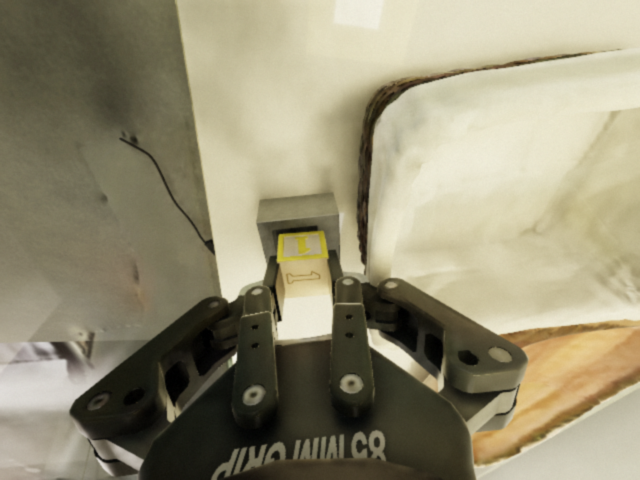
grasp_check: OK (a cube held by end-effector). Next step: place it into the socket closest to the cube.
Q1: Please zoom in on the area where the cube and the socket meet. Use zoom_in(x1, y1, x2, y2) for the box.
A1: zoom_in(240, 200, 350, 310)
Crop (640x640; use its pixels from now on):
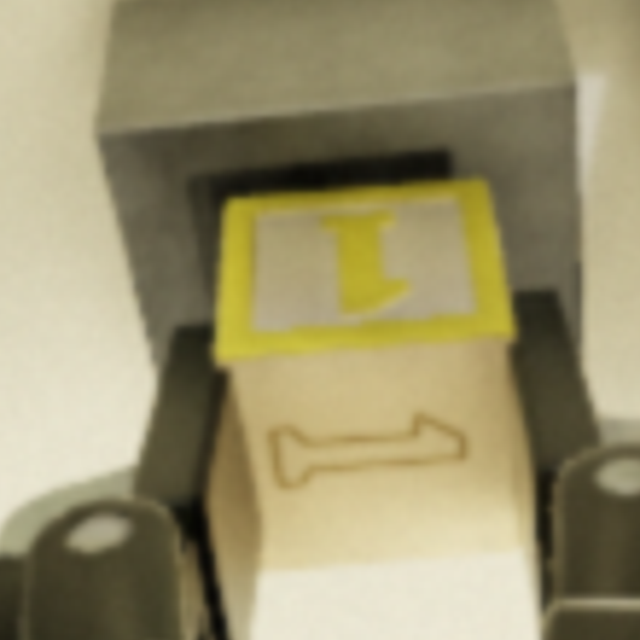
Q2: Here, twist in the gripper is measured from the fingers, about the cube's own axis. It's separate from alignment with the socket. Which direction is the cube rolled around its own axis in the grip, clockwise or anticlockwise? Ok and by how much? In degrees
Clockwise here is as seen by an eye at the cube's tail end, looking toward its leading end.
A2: 1.3 deg clockwise
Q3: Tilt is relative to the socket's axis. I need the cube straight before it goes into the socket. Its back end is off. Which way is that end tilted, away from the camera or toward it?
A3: Toward the camera.
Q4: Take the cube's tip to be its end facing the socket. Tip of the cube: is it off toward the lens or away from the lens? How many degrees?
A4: Away from the lens, 4.2°
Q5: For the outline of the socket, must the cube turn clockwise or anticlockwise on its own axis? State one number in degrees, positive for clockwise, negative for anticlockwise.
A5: -1.5
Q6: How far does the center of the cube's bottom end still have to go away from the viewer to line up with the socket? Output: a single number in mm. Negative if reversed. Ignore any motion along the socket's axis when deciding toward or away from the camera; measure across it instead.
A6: -1.8
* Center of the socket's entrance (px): (335, 268)
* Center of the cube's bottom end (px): (365, 293)
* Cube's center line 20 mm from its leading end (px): (370, 400)
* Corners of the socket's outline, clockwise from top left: (182, 176), (455, 147), (471, 351), (225, 378)
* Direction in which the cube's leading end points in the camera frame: [-0.08, -0.55, 0.83]
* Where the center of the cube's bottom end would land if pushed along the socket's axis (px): (364, 278)
